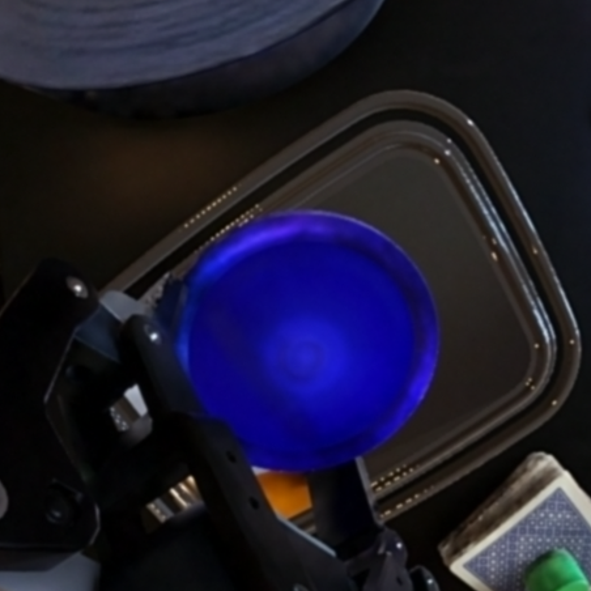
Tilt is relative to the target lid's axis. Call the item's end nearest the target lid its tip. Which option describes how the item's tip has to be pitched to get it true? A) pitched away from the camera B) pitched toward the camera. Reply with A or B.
A
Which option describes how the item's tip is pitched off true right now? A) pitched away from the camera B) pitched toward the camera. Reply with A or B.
B
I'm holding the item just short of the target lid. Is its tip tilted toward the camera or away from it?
Toward the camera.
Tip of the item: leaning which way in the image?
Left
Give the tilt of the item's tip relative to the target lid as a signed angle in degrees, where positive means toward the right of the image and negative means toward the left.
-5.8°
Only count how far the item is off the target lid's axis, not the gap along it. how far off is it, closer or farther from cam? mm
closer, 12.7 mm
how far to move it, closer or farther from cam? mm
farther, 12.7 mm
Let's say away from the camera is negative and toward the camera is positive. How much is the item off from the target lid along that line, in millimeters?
+12.7 mm
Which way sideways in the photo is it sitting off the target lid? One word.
left
